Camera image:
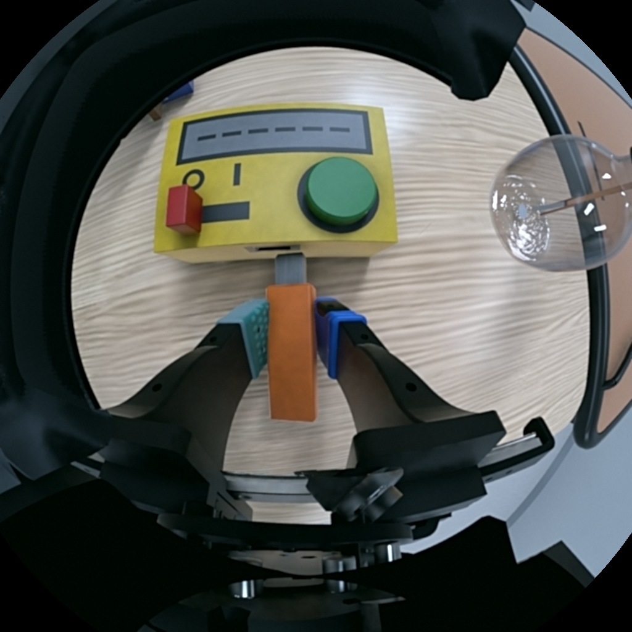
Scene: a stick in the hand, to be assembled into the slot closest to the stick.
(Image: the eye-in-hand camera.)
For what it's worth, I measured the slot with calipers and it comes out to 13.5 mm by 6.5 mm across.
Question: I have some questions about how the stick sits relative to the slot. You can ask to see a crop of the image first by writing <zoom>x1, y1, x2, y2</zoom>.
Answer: <zoom>210, 210, 340, 340</zoom>
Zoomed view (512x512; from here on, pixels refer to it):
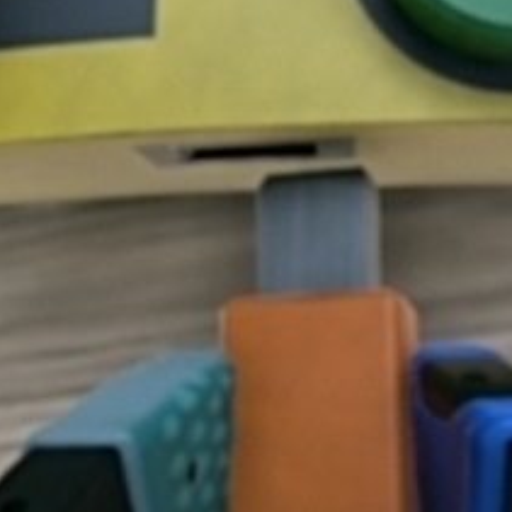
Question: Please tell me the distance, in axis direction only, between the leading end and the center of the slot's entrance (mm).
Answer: 3.0 mm
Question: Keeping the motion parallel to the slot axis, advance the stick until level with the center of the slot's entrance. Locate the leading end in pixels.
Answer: (317, 147)
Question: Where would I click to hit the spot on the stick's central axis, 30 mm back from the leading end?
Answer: (321, 445)
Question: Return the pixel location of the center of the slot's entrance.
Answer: (249, 152)
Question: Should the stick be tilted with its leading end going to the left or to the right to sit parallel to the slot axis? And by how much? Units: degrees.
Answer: left, 1.1°
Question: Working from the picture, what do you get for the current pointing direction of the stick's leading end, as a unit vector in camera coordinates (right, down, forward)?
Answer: [-0.02, -1.00, 0.04]
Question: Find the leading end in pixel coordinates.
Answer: (318, 173)
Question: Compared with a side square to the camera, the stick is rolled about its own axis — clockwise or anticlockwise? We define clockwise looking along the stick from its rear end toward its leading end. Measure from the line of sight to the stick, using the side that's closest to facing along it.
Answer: anticlockwise
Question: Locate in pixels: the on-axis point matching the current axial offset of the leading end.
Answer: (249, 178)
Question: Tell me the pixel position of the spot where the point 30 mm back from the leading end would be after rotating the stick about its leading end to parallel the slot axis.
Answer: (325, 443)
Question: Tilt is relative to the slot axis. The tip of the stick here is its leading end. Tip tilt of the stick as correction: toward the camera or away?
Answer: As correction, the tip should be tilted 7.2° toward the camera.
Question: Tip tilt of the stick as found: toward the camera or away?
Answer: As found, the tip is tilted 7.2° away from the camera.
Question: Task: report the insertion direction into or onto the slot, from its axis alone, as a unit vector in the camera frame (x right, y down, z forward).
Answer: [-0.03, -1.00, -0.08]
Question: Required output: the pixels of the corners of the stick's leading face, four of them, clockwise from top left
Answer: (256, 172), (367, 162), (378, 175), (272, 184)
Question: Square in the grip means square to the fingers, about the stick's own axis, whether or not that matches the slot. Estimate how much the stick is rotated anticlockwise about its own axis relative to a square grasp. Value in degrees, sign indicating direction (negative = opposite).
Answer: +12.0
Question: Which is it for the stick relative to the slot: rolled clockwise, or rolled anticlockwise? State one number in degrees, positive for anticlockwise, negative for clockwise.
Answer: +13.7
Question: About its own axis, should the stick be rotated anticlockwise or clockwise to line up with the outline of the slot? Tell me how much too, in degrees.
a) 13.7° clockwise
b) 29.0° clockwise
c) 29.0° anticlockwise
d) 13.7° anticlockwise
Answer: a
